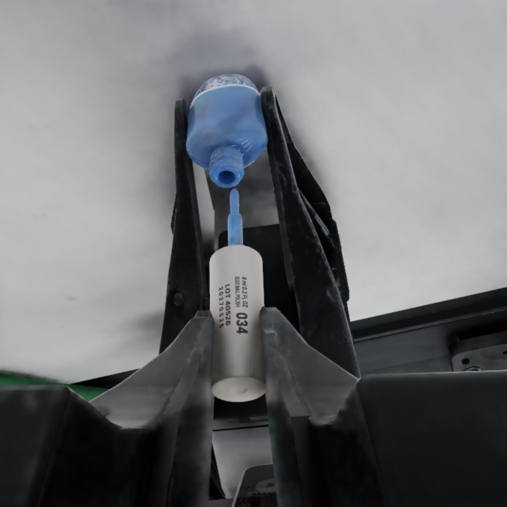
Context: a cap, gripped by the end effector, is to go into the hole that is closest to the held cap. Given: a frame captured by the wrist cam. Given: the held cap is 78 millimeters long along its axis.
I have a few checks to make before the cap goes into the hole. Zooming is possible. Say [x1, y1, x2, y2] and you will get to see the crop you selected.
[190, 150, 310, 270]
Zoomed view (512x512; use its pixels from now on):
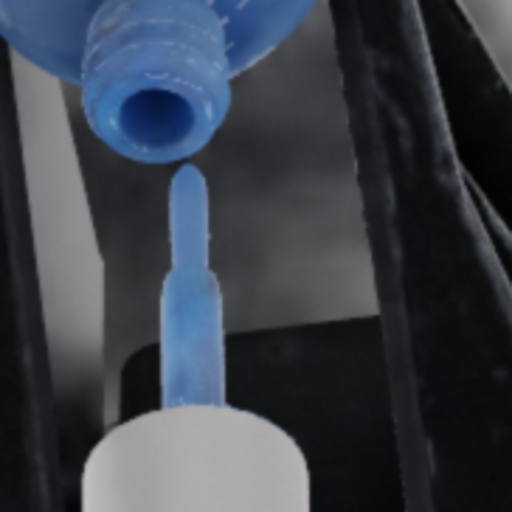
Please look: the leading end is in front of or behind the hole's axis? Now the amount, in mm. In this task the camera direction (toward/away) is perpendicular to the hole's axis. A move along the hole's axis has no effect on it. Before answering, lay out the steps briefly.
Leading end at [188, 170], hole at [156, 118]
Gap along the axis ≈ 4.4 mm
Pushed straight in, it lands at [187, 135]
Its miss has a component of 17.2 px away from the viewer
Scale that way ≈ 8.75 px/mm
Offset = 17.2 / 8.75 = 2.0 mm
Answer: behind, 2.0 mm
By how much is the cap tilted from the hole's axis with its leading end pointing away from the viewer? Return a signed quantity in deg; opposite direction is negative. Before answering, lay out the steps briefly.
Leading end at [188, 170]
30 mm back along its center line: [194, 435]
If it were straight, that would be at [195, 443]
The difference has a component of 7.0 px toward the viewer
At about 8.42 px/mm, that's 7.0 / 8.42 = 0.8 mm
Its back end leans asin(0.8 / 30) = 2° that way, so its leading end points away from the viewer
Answer: +2
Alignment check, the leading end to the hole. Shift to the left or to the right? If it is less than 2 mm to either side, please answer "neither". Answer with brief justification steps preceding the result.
Leading end at [188, 170], hole at [156, 118]
Gap along the axis ≈ 4.4 mm
Pushed straight in, it lands at [187, 135]
Its miss has a component of 30.5 px to the right
Scale that way ≈ 11.67 px/mm
Offset = 30.5 / 11.67 = 2.6 mm
Answer: left
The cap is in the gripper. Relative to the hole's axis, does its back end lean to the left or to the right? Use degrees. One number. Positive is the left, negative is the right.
0
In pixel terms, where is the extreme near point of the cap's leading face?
[187, 157]
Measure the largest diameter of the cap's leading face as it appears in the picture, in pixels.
32 px
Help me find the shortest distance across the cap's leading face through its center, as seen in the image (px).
24 px
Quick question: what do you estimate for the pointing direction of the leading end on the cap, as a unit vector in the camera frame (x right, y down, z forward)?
[-0.04, -0.75, 0.66]
